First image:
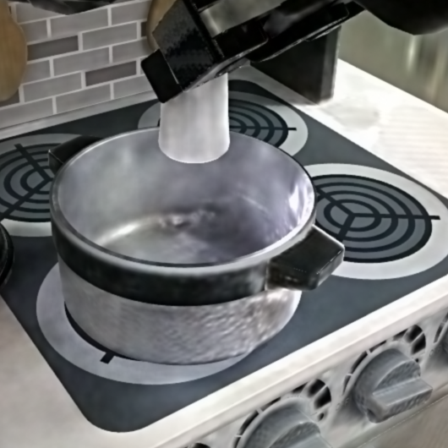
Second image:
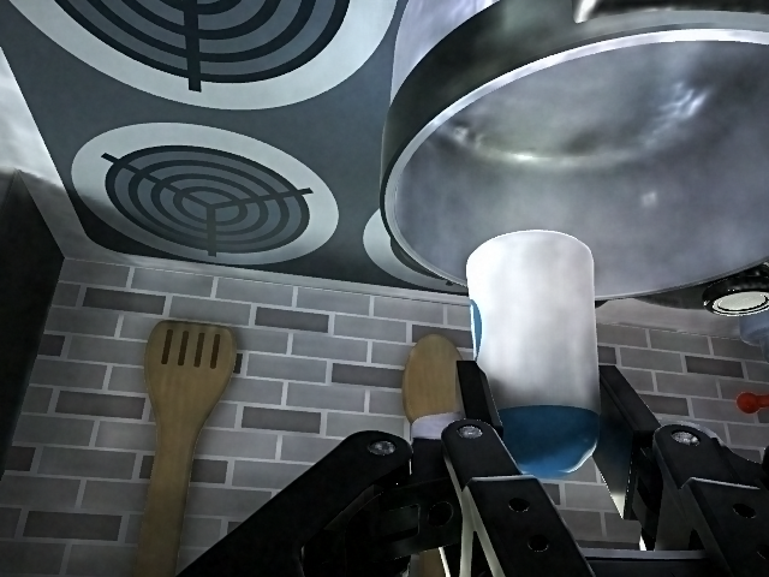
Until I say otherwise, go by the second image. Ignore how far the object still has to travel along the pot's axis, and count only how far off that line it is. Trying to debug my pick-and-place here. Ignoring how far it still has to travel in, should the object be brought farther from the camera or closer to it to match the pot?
Closer
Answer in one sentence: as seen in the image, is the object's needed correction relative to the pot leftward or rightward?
Its needed correction is rightward.
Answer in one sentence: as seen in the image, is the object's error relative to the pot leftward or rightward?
Its error is leftward.
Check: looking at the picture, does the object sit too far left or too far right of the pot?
Too far left
